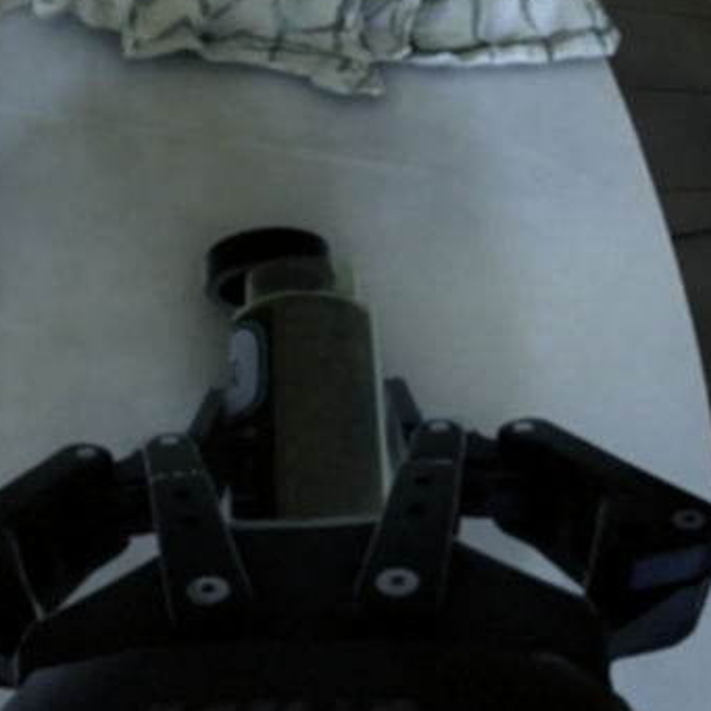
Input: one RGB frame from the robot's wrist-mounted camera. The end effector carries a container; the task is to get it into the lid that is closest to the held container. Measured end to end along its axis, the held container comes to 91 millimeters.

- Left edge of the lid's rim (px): (218, 295)
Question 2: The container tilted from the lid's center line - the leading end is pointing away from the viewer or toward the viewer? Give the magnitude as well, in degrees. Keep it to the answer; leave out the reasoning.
0°
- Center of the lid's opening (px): (270, 289)
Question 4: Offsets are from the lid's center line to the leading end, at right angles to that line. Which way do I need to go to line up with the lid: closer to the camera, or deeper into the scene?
Deeper into the scene.
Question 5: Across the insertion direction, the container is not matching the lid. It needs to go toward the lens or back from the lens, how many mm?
Back from the lens, 10.9 mm.
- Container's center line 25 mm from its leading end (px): (304, 355)
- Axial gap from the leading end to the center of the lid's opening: 2.4 mm
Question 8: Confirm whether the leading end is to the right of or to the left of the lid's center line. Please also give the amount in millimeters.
10.5 mm right
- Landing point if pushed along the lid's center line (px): (301, 272)
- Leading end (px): (302, 279)
